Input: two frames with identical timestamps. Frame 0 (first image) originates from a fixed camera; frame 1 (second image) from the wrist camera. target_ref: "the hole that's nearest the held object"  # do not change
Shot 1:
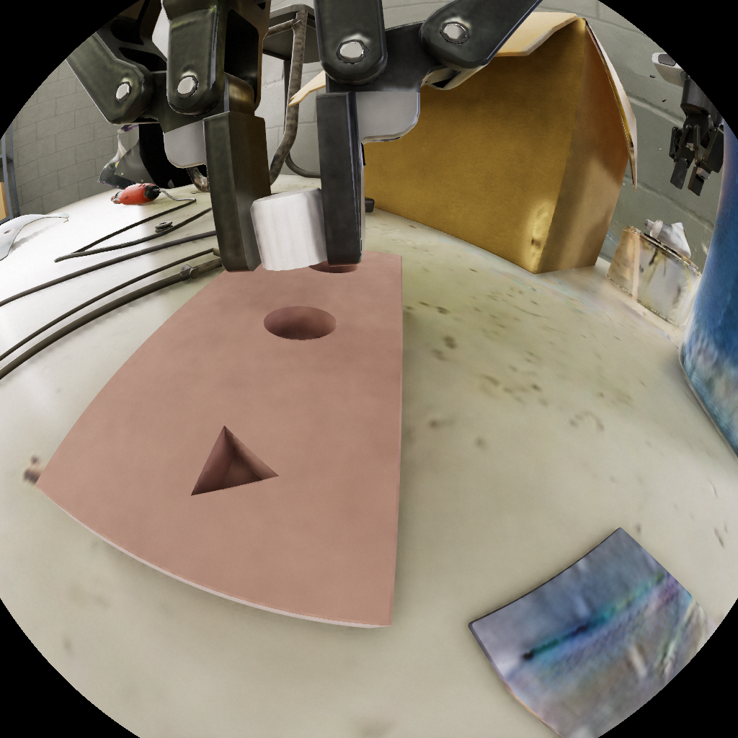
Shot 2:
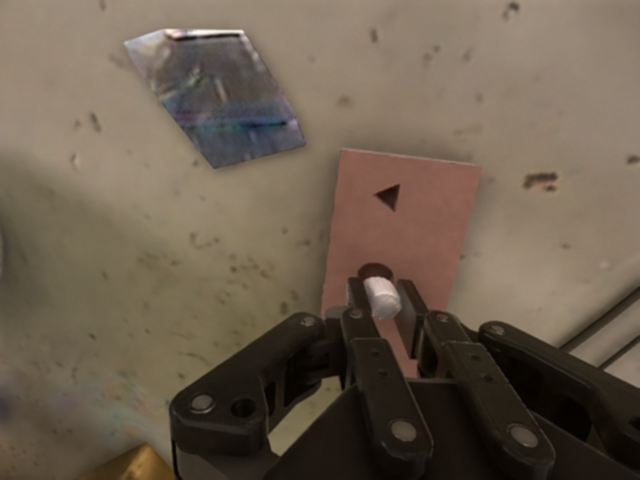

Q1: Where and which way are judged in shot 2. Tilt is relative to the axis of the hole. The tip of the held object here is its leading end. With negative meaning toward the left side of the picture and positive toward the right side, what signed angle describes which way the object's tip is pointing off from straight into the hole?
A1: -12°

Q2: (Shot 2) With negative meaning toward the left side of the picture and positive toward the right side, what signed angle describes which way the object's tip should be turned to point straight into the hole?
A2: +12°
